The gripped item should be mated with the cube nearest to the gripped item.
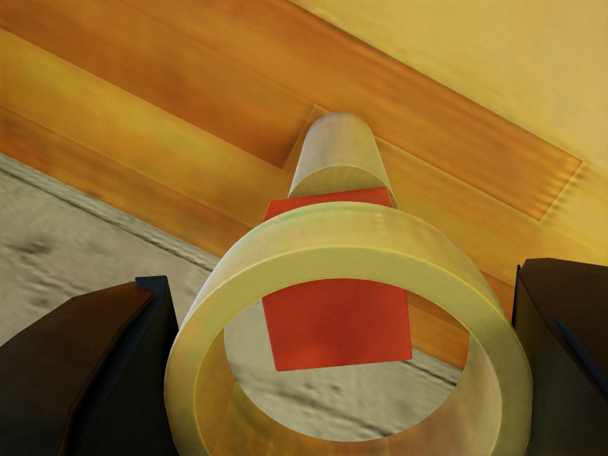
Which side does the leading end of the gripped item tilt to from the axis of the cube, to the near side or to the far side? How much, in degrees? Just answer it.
far side, 1°
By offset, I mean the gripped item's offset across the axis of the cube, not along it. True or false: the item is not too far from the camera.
True
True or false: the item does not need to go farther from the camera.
False
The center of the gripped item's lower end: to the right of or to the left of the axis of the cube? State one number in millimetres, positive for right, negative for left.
+1.5
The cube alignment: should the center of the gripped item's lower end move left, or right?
left
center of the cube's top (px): (334, 307)
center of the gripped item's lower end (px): (344, 343)
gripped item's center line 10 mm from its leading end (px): (344, 389)
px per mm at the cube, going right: 5.0
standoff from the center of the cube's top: 31.3 mm
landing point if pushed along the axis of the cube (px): (342, 251)
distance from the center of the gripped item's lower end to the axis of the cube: 12.3 mm
